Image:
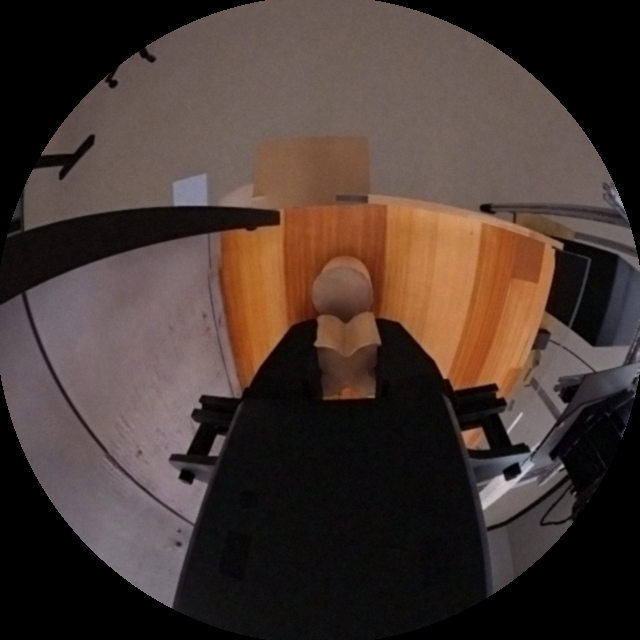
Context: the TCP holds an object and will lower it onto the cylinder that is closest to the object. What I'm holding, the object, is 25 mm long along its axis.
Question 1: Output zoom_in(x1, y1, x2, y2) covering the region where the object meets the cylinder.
zoom_in(260, 250, 430, 420)
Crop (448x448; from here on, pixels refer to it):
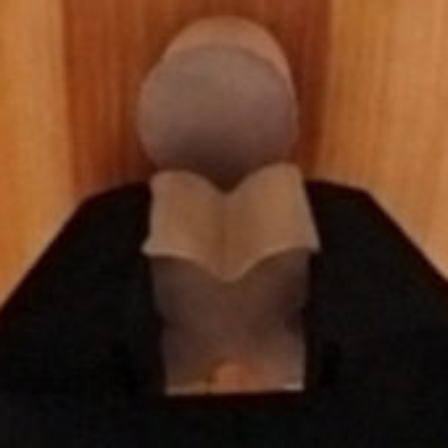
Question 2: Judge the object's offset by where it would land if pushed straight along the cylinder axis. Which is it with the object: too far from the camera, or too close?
Too far from the camera, 15.9 mm.
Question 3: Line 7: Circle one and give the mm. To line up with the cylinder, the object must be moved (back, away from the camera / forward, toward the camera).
Forward, toward the camera, 15.9 mm
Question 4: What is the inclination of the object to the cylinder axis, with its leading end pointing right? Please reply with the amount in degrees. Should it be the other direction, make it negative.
-4
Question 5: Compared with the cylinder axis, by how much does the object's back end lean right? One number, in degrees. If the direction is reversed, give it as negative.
4
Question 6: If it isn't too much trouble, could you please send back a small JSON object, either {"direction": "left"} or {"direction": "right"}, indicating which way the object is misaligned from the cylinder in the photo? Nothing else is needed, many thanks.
{"direction": "right"}
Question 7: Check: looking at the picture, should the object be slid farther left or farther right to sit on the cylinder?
Farther left
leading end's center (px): (228, 231)
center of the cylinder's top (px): (216, 121)
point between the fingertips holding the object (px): (228, 237)
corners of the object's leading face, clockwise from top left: (149, 169), (299, 161), (298, 285), (164, 291)
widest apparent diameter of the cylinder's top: 162 px
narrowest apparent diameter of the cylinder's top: 152 px
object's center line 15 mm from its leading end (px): (229, 281)
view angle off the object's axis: 31°
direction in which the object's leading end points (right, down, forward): [0.09, -0.44, 0.89]
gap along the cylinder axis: 10.2 mm
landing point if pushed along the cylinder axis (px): (231, 204)
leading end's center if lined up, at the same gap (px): (212, 141)
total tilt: 4°
